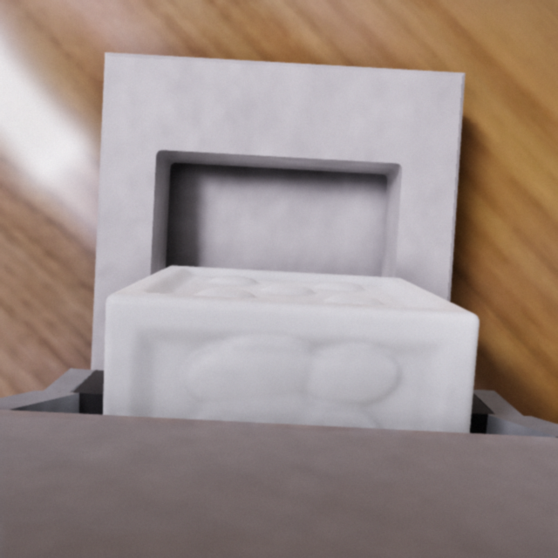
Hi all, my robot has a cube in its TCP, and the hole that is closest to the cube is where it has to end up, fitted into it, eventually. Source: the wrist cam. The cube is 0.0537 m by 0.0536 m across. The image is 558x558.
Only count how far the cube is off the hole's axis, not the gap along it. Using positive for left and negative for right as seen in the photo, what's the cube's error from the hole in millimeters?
-1.6 mm
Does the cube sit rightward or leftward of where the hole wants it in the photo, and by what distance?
Rightward, 1.6 mm
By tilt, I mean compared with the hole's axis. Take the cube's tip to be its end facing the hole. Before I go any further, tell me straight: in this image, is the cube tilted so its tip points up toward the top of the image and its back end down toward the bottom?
Yes
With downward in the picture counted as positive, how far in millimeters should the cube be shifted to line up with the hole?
-24.6 mm
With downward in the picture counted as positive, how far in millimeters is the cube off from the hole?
+24.6 mm
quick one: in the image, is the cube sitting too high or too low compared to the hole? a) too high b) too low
b
